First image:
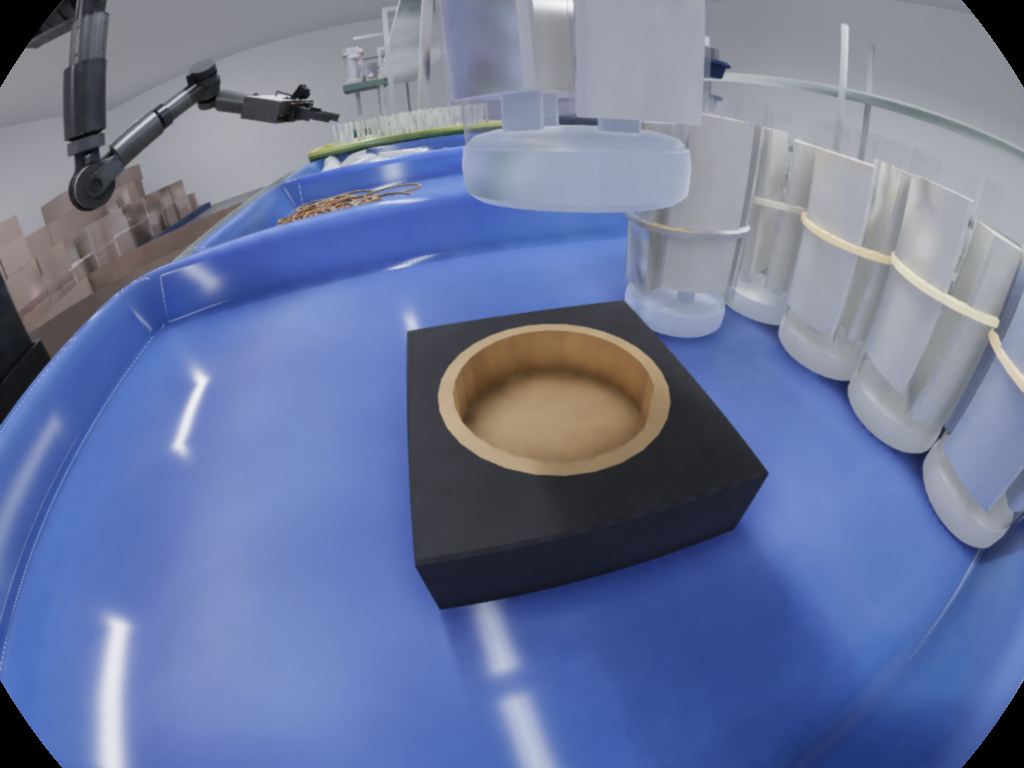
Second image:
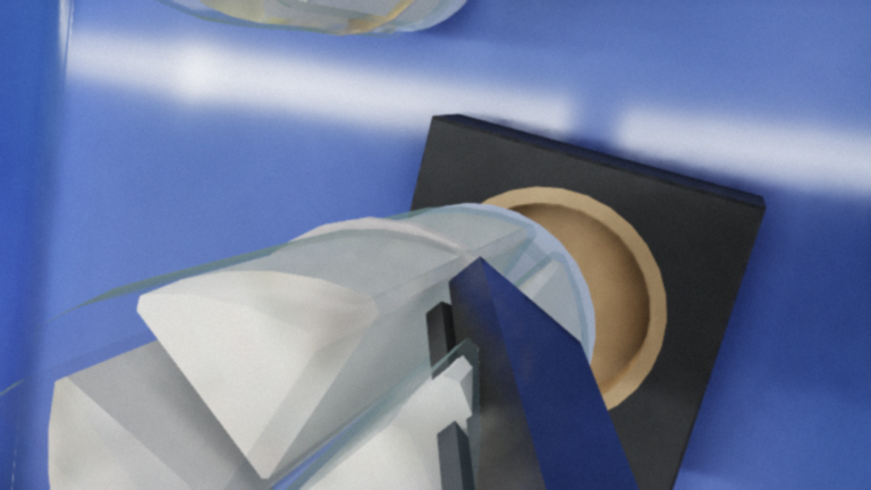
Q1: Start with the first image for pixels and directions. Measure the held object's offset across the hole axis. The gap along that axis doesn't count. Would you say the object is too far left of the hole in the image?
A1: No
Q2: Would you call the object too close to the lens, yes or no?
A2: No
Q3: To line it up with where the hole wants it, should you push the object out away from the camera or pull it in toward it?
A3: Pull in
